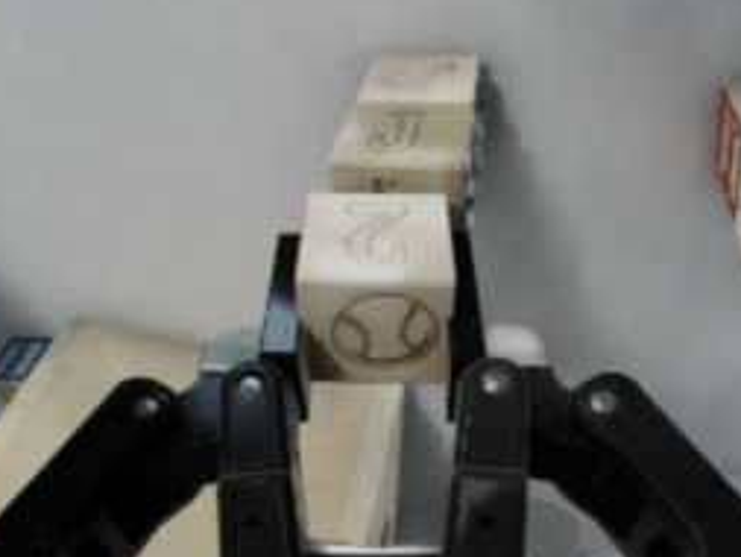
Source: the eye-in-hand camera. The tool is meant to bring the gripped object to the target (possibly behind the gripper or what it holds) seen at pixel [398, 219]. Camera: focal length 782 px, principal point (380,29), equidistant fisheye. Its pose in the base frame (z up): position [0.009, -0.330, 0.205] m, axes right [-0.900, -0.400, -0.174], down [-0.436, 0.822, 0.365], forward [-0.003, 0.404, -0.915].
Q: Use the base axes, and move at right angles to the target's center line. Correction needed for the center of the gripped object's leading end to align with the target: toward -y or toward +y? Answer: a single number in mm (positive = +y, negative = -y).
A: -6

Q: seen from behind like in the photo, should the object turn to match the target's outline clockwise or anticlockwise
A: anticlockwise

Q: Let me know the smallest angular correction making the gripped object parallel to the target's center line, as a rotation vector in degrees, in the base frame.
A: [-4, 9, 0]

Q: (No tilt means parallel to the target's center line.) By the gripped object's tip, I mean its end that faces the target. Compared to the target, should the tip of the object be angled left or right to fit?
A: Right.

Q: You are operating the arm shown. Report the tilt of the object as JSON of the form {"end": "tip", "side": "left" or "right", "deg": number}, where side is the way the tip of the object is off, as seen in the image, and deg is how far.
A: {"end": "tip", "side": "left", "deg": 10}

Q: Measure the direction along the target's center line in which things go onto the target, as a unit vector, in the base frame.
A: [0.00, 0.00, -1.00]

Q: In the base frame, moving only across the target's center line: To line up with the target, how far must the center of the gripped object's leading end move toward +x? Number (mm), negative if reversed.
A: -2

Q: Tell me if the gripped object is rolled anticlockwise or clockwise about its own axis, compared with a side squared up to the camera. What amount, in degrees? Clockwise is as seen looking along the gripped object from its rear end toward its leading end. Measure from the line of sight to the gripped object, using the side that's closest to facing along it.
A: 0°

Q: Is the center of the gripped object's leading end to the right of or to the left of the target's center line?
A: left

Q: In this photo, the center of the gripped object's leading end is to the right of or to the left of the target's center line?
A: left

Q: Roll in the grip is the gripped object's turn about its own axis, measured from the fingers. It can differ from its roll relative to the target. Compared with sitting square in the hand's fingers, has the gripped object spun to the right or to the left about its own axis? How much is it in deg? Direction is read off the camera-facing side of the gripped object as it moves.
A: 2° right

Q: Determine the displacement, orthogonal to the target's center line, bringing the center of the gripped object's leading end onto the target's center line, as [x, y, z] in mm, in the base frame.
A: [-2.1, -5.7, 0.0]

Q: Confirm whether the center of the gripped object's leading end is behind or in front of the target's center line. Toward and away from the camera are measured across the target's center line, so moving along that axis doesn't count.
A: behind

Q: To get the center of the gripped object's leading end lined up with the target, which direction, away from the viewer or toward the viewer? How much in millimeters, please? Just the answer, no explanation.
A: 5 mm toward
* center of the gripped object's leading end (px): (376,244)
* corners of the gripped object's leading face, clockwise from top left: (307,189), (446,191), (439,293), (312,291)
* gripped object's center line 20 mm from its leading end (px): (375,303)
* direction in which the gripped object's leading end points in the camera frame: [0.00, -0.38, 0.93]
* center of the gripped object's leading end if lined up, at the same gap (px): (395,231)
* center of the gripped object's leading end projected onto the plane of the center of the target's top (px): (380,232)
